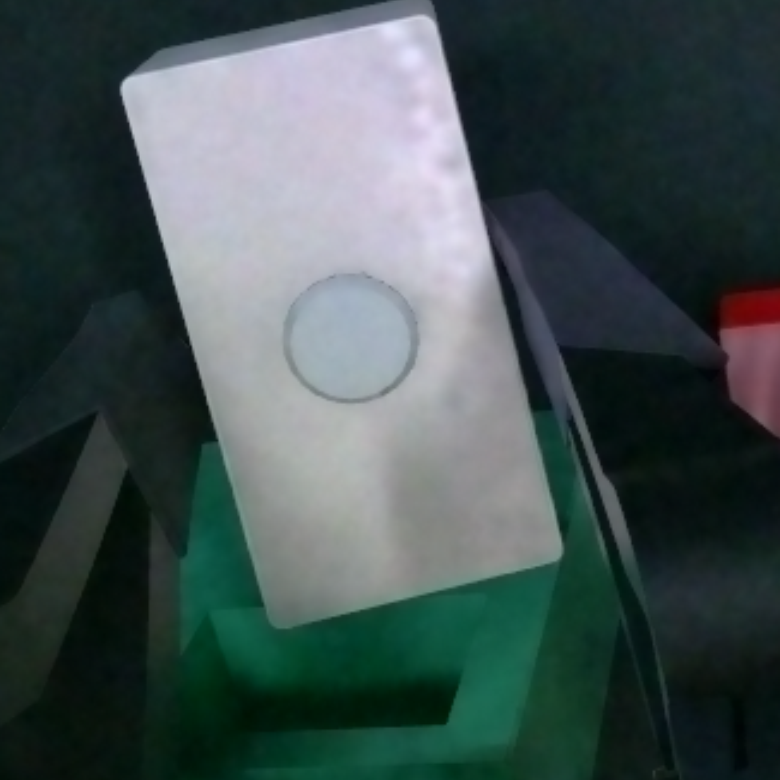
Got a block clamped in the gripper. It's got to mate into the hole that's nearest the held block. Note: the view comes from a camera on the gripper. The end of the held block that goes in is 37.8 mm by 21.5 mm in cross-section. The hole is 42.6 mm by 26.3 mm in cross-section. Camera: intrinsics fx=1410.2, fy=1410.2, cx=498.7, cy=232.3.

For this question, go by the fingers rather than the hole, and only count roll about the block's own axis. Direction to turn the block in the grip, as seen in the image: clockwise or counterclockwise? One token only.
clockwise
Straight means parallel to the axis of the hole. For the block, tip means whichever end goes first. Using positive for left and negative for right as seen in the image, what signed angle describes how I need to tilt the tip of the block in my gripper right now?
-2°
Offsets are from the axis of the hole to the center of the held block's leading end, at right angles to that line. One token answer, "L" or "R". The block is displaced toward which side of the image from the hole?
R
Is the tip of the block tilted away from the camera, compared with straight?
No
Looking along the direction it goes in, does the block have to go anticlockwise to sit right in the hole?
No
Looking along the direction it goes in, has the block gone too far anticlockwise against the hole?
Yes
